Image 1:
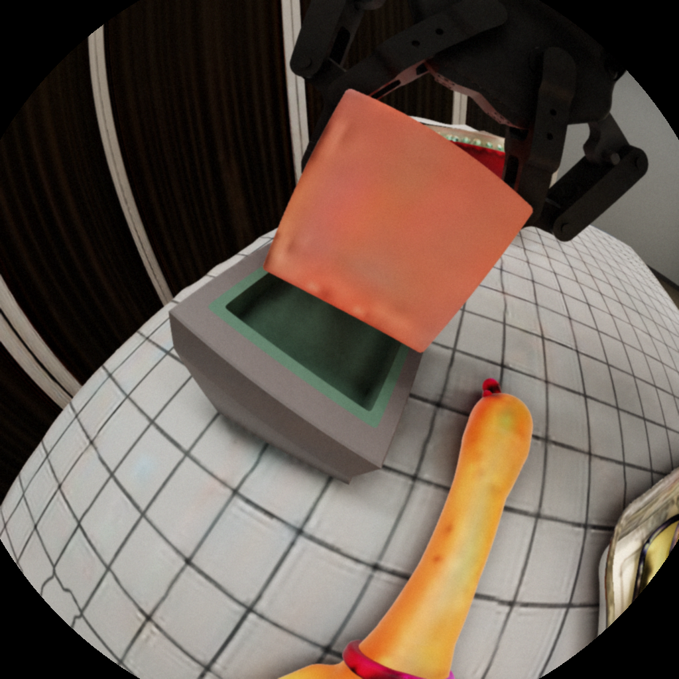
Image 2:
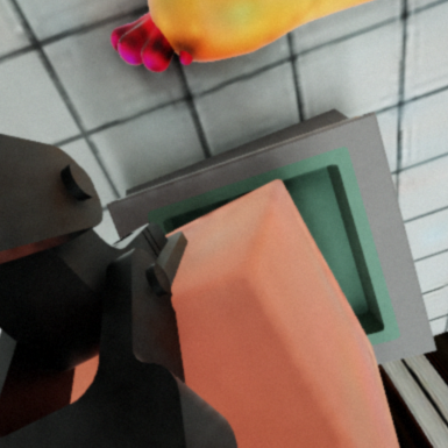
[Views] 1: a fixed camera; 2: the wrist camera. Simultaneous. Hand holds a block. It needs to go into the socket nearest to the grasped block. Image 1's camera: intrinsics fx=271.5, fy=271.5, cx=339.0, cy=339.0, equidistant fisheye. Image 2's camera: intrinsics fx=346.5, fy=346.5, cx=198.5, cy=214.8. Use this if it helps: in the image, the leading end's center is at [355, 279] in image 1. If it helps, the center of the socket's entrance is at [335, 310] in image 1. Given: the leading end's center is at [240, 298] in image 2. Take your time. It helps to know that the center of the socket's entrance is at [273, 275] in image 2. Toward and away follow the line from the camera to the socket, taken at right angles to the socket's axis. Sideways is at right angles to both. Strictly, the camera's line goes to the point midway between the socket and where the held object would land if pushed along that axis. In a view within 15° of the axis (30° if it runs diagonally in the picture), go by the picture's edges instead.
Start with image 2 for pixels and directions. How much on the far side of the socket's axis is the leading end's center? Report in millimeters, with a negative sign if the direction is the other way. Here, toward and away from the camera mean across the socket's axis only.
2.6
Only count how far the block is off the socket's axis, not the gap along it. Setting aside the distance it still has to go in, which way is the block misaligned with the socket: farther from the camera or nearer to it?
Farther
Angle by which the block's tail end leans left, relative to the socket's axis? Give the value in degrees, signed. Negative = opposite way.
13
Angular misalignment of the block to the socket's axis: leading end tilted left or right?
Right
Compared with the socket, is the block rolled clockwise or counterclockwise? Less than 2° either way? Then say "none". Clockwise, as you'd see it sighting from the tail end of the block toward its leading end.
Counterclockwise
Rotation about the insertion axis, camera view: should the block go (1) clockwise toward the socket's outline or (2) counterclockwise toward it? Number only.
1
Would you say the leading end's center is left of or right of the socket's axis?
Left
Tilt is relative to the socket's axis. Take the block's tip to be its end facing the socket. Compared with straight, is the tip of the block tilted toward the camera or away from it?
The tip is tilted 4° toward the camera.
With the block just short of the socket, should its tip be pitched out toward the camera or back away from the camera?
Back away from the camera
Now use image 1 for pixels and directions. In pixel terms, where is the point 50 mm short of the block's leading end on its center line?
[411, 187]
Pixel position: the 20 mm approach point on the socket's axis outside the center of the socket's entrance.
[354, 279]
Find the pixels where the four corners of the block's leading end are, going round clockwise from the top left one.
[260, 269], [309, 231], [410, 287], [422, 356]
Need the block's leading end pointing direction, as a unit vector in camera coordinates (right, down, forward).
[-0.45, 0.70, 0.56]
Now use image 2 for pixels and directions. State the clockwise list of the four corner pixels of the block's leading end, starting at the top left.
[123, 255], [281, 175], [374, 348], [209, 392]
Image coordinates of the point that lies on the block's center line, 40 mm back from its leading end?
[214, 375]
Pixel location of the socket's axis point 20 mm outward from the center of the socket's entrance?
[281, 296]
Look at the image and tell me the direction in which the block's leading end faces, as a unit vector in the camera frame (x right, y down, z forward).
[0.28, -0.30, 0.91]
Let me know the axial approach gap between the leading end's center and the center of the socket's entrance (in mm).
9.9 mm
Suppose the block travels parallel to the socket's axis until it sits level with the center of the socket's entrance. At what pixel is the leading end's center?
[239, 288]
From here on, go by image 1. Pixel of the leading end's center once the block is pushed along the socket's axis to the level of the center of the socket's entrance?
[346, 293]
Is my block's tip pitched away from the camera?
No.
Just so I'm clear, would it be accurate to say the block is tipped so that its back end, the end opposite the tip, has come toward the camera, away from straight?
No
